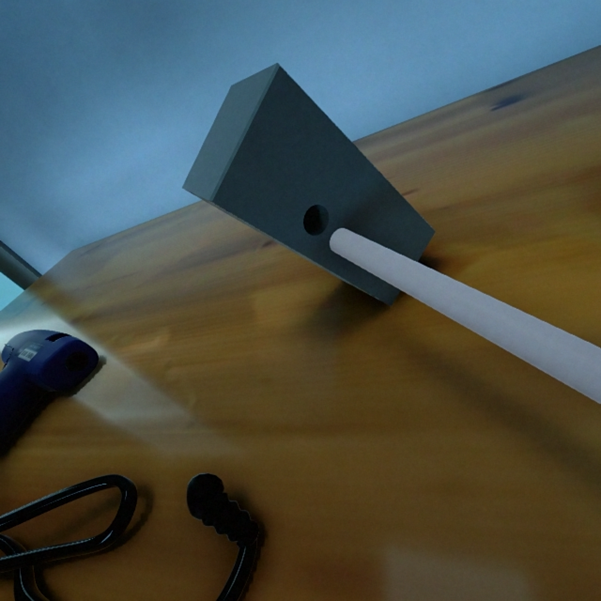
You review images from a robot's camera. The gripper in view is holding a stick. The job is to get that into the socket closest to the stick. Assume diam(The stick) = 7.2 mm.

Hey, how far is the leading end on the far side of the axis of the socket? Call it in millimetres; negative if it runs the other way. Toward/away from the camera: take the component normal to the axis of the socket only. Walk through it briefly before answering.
Leading end at (338, 239), socket at (316, 220)
Gap along the axis ≈ 5.7 mm
Pushed straight in, it lands at (327, 235)
Its miss has a component of 15.2 px away from the camera
Scale that way ≈ 2.69 px/mm
Offset = 15.2 / 2.69 = 5.7 mm
Final answer: 5.7

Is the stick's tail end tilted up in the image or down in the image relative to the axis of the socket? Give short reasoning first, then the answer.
Leading end at (338, 239)
50 mm back along its center line: (519, 333)
If it were straight, that would be at (525, 309)
The difference has a component of 25.9 px down in the image
At about 6.08 px/mm, that's 25.9 / 6.08 = 4.3 mm
Its tail end leans asin(4.3 / 50) = 5° that way, so its leading end points up in the image
Final answer: Down

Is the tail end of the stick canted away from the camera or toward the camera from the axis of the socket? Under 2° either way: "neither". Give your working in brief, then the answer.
If it were straight, the stick would be seen about 40° from end-on
It's seen about 45° from end-on
Its tail end leans 45 - 40 = 5° away from the camera, so its leading end points toward the camera
Final answer: Away

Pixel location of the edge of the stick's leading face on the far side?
(346, 242)

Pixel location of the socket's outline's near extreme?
(304, 215)

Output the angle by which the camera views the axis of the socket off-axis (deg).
35

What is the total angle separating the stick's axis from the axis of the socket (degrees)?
7
